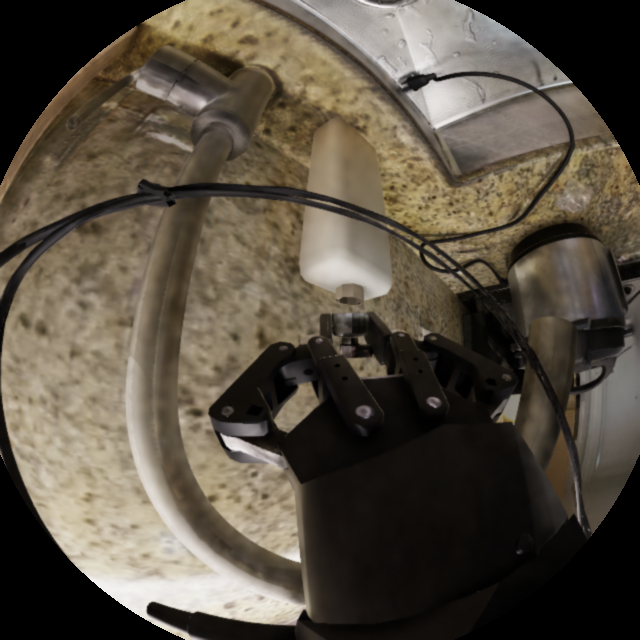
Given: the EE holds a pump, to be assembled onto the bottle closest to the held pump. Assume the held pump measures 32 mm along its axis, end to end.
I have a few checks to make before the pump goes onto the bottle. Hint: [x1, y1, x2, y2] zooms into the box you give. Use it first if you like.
[280, 290, 380, 390]
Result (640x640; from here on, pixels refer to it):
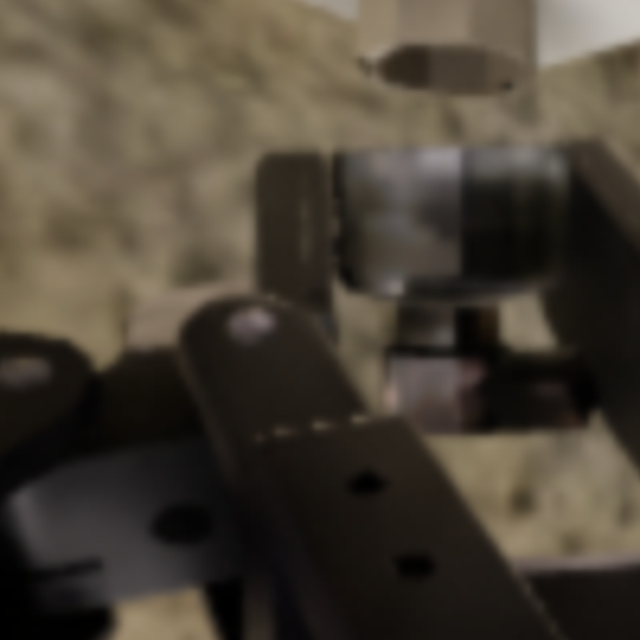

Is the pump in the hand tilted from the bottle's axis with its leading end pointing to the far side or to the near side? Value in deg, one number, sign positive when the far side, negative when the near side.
-18

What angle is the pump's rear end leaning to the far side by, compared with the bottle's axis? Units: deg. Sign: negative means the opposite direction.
18

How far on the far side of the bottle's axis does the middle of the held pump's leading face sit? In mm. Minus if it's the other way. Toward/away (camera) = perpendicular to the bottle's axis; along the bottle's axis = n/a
-0.2
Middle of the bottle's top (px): (447, 69)
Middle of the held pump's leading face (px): (449, 142)
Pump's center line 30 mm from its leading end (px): (446, 421)
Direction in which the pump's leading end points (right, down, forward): [0.00, -1.00, -0.06]
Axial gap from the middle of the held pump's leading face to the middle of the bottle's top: 8.2 mm
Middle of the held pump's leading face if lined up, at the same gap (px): (446, 142)
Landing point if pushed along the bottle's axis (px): (450, 69)
